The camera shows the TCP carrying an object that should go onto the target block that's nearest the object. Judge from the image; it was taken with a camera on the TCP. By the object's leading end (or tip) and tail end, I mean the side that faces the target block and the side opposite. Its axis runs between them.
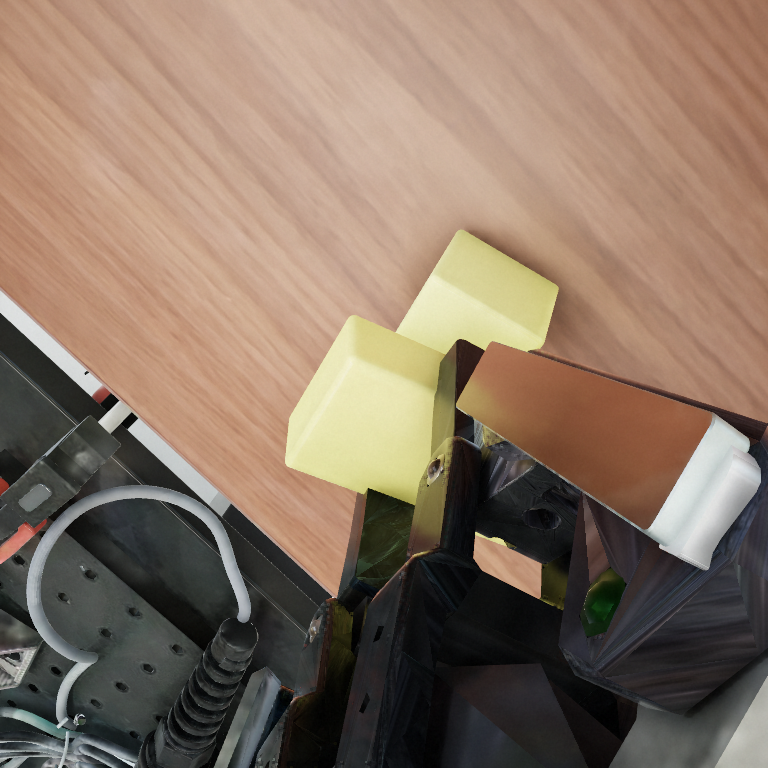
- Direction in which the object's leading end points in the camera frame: [-0.04, -0.58, 0.81]

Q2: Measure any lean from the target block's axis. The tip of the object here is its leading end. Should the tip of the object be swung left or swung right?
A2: It should be swung right.

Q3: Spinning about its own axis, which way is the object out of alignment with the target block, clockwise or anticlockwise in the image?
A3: It's out clockwise.

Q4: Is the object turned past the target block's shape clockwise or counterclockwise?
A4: clockwise
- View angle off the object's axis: 39 degrees

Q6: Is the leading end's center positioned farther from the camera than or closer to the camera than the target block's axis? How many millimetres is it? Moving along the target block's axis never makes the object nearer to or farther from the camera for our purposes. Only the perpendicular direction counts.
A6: 3 mm farther

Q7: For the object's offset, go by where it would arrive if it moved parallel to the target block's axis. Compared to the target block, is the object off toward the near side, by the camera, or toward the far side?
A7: Toward the far side, 3 mm.
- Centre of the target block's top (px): (456, 354)
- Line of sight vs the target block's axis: 31 degrees

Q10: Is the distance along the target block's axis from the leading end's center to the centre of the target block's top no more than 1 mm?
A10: No

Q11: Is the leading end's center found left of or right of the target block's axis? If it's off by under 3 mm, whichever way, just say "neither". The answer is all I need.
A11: Right
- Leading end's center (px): (448, 420)
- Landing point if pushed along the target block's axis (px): (467, 373)
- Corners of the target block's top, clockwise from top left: (431, 271), (547, 342), (480, 430), (373, 366)
